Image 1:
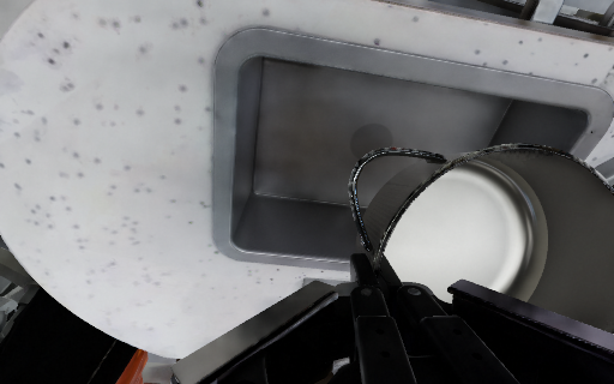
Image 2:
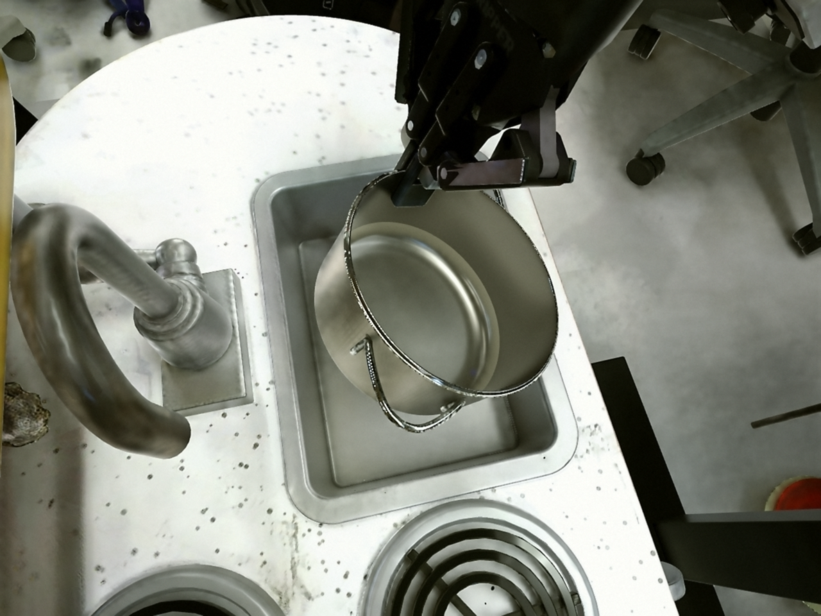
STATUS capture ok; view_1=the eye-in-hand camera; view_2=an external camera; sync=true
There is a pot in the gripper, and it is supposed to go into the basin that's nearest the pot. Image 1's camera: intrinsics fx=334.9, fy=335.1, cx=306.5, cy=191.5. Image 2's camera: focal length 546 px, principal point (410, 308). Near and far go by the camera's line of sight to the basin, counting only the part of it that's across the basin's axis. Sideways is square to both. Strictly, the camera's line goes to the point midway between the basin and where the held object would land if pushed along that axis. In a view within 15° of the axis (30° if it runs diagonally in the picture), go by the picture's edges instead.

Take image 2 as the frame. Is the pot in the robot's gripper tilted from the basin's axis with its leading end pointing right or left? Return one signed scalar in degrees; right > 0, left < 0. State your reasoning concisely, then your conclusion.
Leading end at (403, 321)
50 mm back along its center line: (449, 283)
If it were straight, that would be at (405, 287)
The difference has a component of 45.0 px right
At about 1.94 px/mm, that's 45.0 / 1.94 = 23.2 mm
Its tail end leans asin(23.2 / 50) = 28° that way, so its leading end points left
Answer: -28

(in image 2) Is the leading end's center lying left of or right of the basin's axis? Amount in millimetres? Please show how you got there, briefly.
Leading end at (403, 321), basin at (401, 308)
Gap along the axis ≈ 46.1 mm
Pushed straight in, it lands at (402, 345)
Its miss has a component of 2.7 px right
Scale that way ≈ 1.47 px/mm
Offset = 2.7 / 1.47 = 1.8 mm
Answer: Right, 1.8 mm

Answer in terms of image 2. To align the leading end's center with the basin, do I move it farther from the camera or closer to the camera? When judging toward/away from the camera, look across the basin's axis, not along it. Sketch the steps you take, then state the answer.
Image 2: leading end at (403, 321), basin at (401, 308)
Image 1: leading end at (442, 245), basin at (389, 191)
Let g be the gap along the axis, d the offset away from image 2's camera, and s the offset to the right in image 2
s ≈ 1.8 mm
In image 2 it looks -7.7 mm out along the axis: 0.37 g + 0.93 d - 0.01 s = -7.7
In image 1 it looks 43.5 mm out along the axis: 0.63 g - 0.58 d - 0.52 s = 43.5
Solving: g = 46.1 mm, d = -26.6 mm
Answer: Farther

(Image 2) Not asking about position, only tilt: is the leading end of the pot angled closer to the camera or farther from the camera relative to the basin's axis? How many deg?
Closer, 8°

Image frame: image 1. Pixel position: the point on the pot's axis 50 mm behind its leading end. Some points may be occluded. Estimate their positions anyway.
(492, 275)

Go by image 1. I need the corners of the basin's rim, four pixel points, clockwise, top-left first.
(239, 52), (599, 113), (480, 276), (230, 251)

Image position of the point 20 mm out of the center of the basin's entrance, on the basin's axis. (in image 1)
(395, 209)

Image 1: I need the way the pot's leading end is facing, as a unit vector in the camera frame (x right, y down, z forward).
[-0.10, -0.14, 0.99]

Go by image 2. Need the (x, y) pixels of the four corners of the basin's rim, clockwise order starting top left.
(265, 190), (471, 157), (561, 447), (309, 503)

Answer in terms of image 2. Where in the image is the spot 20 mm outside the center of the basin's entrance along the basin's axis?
(401, 297)

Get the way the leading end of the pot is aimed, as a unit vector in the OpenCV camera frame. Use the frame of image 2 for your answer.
[-0.50, 0.42, 0.76]

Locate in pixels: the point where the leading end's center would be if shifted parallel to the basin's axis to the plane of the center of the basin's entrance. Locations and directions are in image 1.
(421, 201)

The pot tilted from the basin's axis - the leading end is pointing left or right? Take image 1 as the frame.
Left
